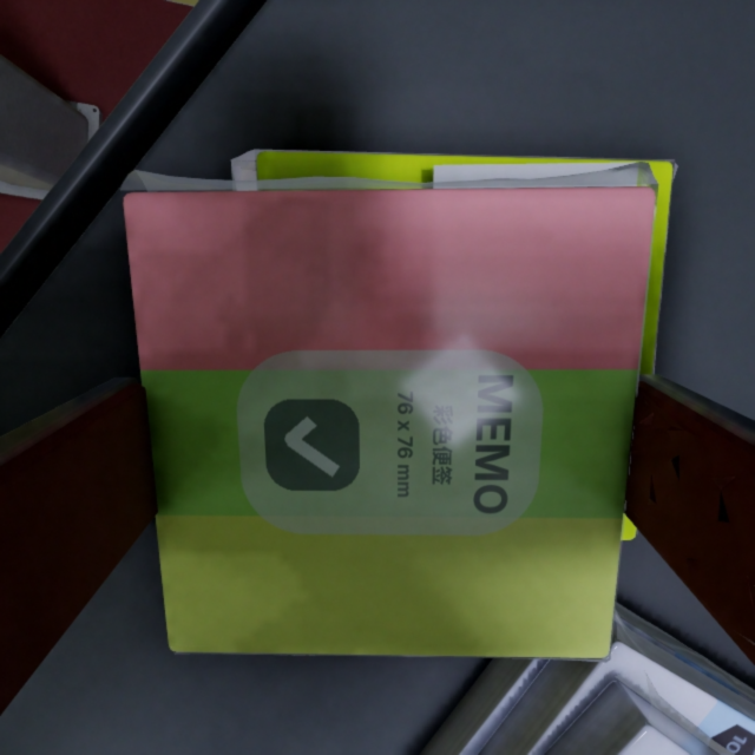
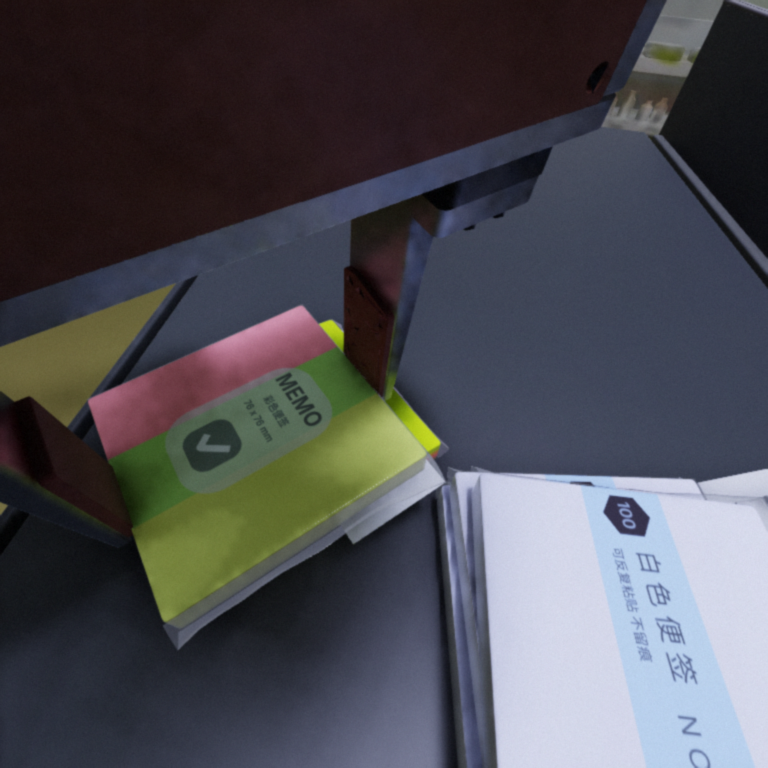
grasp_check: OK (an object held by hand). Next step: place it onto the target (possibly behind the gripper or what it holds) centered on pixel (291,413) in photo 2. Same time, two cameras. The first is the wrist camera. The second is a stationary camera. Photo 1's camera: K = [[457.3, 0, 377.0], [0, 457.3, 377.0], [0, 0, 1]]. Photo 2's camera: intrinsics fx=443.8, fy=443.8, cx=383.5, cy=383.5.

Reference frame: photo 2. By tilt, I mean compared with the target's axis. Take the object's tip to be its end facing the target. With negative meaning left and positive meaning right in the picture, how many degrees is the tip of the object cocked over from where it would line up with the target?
6°
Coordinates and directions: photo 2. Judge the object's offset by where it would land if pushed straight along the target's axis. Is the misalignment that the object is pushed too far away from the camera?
No
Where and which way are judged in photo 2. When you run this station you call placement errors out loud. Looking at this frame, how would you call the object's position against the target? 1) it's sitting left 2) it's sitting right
1
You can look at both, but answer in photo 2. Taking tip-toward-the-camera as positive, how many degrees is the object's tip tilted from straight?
-3 degrees
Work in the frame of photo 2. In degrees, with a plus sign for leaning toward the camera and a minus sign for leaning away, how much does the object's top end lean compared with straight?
+3°
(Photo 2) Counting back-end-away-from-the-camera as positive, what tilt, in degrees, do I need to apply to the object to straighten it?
3 degrees
